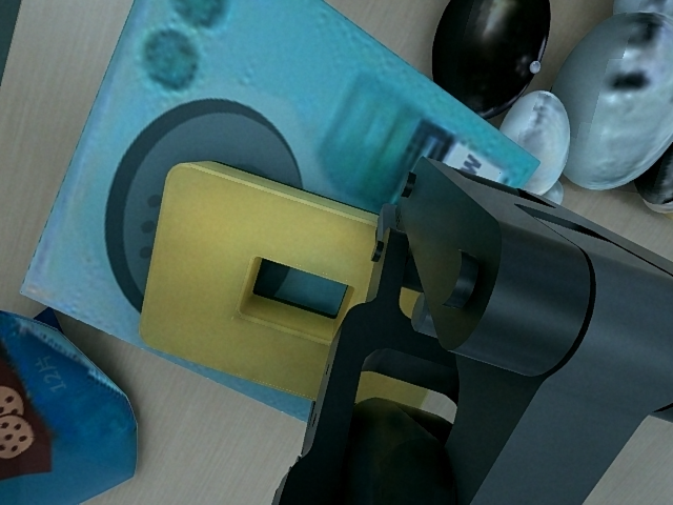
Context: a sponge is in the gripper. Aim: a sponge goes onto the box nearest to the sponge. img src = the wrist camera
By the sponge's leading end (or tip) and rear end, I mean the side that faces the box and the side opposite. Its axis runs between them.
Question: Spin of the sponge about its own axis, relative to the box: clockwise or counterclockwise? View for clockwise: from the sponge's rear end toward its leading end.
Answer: counterclockwise
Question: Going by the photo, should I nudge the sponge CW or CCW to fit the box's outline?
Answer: Nudge it 12.3° CW.
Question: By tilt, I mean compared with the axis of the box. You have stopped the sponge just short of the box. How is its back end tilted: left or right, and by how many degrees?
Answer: Left, 6.2°
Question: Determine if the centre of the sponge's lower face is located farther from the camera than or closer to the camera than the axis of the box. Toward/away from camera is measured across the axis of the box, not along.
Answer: farther
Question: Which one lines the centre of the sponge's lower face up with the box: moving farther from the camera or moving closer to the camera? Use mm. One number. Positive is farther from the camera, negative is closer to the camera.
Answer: -18
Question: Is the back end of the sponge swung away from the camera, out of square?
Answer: No
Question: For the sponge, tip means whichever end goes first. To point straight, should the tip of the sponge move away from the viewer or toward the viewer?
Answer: toward
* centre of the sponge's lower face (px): (307, 281)
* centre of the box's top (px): (277, 226)
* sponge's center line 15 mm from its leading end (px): (303, 296)
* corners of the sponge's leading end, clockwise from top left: (200, 153), (465, 241), (400, 392), (162, 318)
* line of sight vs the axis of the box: 15.6°
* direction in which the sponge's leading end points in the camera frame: [0.03, -0.27, 0.96]
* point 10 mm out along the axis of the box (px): (275, 233)
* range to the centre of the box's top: 16.1 cm
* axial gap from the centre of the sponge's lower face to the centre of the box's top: 9 mm
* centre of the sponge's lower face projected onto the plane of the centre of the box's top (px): (307, 272)
